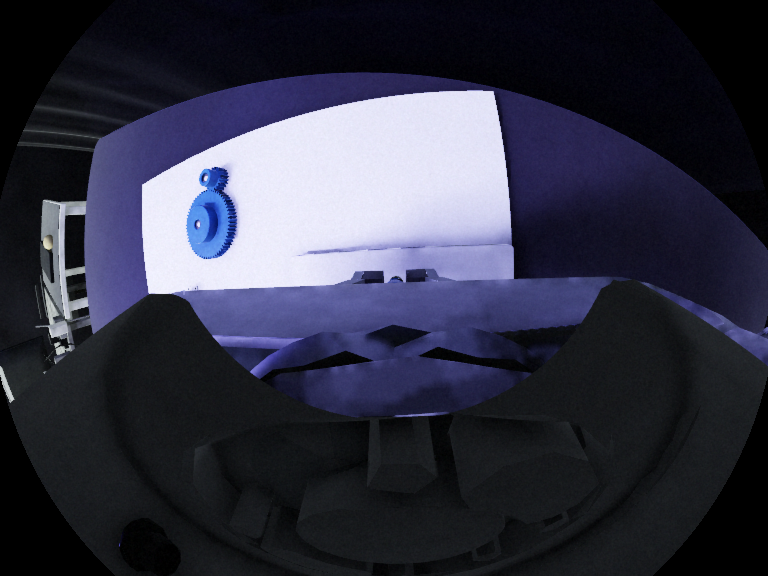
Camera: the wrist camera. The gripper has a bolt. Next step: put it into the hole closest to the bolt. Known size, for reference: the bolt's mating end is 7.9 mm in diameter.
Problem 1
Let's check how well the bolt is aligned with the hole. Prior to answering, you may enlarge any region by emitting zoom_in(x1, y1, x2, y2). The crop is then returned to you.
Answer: zoom_in(350, 220, 450, 320)
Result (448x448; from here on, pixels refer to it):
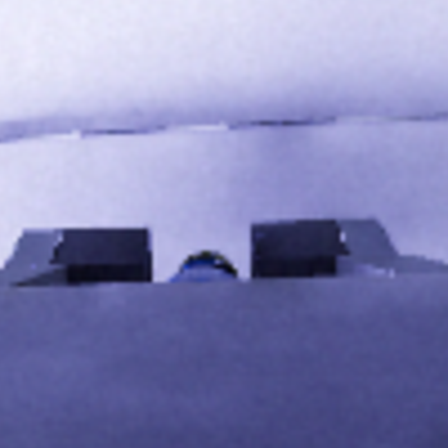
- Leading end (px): [206, 285]
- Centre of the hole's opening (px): [207, 283]
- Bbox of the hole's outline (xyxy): [176, 251, 239, 313]
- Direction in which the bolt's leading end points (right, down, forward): [0.06, -0.21, 0.98]
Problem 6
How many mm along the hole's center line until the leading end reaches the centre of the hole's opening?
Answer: Hard to tell from nearly end-on: roughly 0 to 18 mm. A side view would settle it.
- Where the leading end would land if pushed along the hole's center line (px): [219, 271]
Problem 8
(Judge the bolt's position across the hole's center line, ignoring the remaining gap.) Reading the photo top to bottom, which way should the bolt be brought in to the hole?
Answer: Toward the bottom
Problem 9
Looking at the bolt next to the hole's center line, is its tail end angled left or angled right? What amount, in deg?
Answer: Unclear from this view: probably between 63° left and 21° right. I'd look again from closer, or from another side.
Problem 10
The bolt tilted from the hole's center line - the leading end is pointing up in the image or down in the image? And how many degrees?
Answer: Hard to tell from this view: probably between 41° up and 43° down. I'd look again from closer, or from another side.
